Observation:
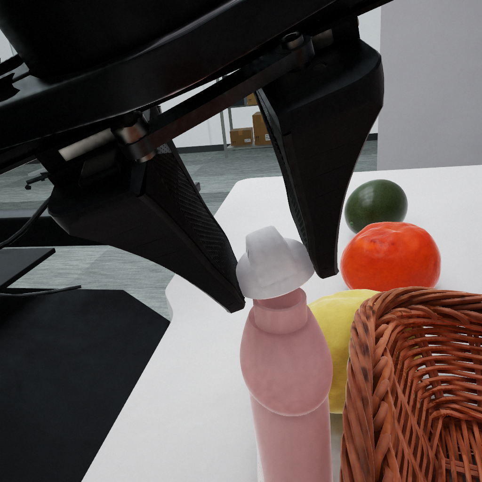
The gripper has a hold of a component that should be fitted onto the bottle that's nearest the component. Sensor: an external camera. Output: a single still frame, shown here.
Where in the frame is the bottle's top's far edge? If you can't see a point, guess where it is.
[278, 283]
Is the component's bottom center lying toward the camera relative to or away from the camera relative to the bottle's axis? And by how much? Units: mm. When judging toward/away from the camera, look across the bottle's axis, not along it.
Away, 4.1 mm
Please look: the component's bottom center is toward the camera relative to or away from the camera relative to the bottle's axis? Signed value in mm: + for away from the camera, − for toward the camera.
4.1
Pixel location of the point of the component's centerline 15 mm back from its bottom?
[264, 242]
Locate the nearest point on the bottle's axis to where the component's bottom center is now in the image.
[278, 285]
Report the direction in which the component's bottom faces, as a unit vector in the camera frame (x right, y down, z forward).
[0.34, 0.89, 0.29]
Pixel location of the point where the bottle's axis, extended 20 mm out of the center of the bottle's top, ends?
[275, 245]
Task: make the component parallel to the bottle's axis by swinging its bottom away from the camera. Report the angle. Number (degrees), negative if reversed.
4.1
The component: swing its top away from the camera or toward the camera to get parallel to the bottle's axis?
Toward
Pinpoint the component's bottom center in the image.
[277, 279]
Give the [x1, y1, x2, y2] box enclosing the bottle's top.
[252, 283, 306, 311]
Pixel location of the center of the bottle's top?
[279, 296]
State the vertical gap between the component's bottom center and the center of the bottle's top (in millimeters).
4.7 mm
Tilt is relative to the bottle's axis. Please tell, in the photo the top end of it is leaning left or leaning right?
left
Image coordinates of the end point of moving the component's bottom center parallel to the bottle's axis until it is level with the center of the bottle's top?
[278, 290]
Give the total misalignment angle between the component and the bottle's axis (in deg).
15.0°
